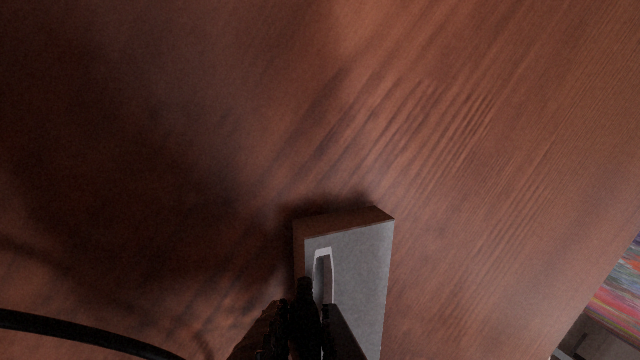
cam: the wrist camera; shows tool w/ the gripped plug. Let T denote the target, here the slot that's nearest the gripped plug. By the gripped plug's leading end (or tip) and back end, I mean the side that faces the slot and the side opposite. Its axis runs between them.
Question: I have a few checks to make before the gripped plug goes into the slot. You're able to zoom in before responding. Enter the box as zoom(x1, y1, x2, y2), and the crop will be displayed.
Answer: zoom(210, 170, 400, 360)
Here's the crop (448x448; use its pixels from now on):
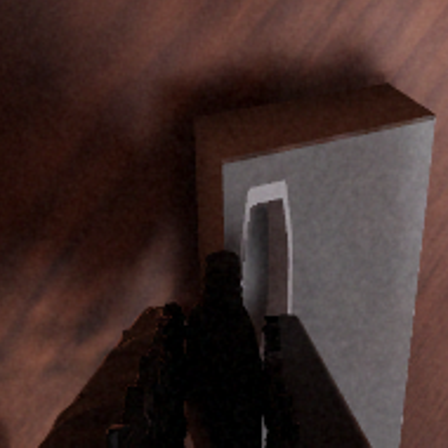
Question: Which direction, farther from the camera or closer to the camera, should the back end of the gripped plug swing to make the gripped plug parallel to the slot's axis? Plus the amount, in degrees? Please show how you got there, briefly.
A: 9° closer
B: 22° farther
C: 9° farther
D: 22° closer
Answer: If it were straight, the gripped plug would be seen about 50° from end-on
It's seen about 41° from end-on
Its back end leans 50 - 41 = 9° closer to the camera, so its leading end points farther from the camera
Final answer: C
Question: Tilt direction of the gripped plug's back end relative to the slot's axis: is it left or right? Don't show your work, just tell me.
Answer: Right
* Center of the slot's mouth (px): x=266, y=306
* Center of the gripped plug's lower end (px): x=207, y=359
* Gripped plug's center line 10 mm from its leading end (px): x=227, y=403
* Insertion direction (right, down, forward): [-0.37, -0.28, 0.88]
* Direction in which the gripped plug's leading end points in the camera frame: [-0.38, -0.11, 0.92]
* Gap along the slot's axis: 4.2 mm
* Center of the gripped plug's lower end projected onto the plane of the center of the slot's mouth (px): x=200, y=339
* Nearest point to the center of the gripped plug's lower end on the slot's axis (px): x=275, y=324
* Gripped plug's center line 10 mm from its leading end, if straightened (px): x=226, y=413
